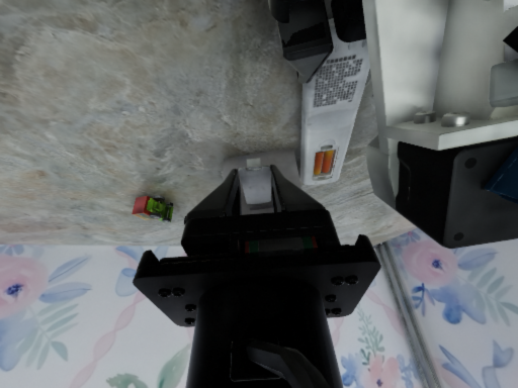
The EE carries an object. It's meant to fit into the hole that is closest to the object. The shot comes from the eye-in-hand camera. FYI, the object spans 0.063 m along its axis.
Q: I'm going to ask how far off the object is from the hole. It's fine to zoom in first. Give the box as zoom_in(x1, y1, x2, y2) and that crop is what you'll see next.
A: zoom_in(200, 130, 310, 240)
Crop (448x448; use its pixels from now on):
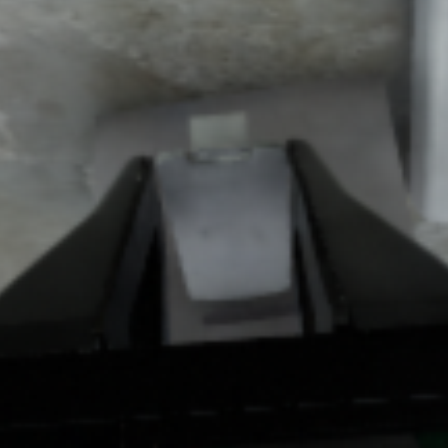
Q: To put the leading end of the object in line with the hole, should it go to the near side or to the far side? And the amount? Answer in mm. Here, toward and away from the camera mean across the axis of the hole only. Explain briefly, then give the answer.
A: Leading end at (240, 294), hole at (254, 313)
Gap along the axis ≈ 2.5 mm
Pushed straight in, it lands at (241, 298)
Its miss has a component of 17.8 px to the far side
Scale that way ≈ 3.56 px/mm
Offset = 17.8 / 3.56 = 5.0 mm
So: 5.0 mm to the near side
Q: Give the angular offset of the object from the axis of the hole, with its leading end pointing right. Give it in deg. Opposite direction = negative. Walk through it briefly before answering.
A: Leading end at (240, 294)
50 mm back along its center line: (224, 182)
If it were straight, that would be at (200, 185)
The difference has a component of 23.3 px right
At about 5.02 px/mm, that's 23.3 / 5.02 = 4.6 mm
Its tail end leans asin(4.6 / 50) = 5° that way, so its leading end points left
So: -5
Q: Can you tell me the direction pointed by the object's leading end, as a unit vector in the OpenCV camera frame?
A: [0.06, 0.48, 0.87]
